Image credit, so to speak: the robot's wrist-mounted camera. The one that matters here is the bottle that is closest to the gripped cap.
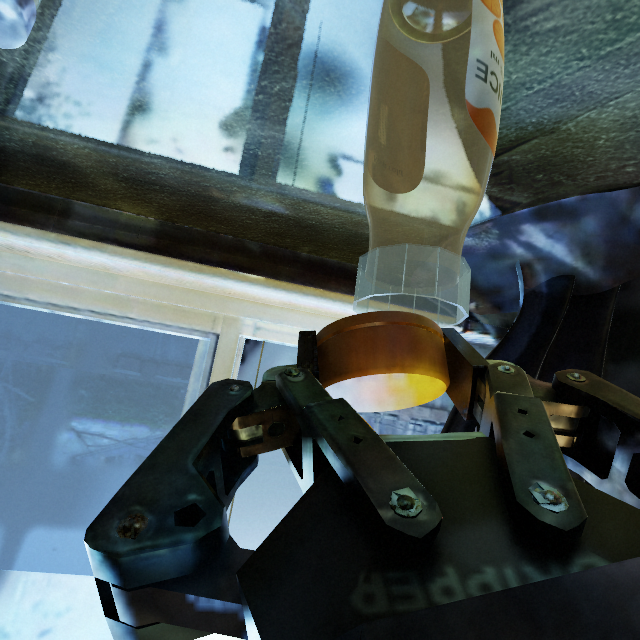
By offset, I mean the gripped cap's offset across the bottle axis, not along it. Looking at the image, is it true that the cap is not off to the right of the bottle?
Yes
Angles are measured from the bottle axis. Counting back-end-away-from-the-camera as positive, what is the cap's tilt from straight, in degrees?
-13 degrees
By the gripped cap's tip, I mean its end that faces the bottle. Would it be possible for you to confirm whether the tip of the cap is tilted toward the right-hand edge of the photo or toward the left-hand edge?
It is tilted toward the left-hand edge.
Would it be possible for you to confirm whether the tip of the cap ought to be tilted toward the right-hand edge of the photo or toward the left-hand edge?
It ought to be tilted toward the right-hand edge.
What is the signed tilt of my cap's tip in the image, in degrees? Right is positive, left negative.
-11°
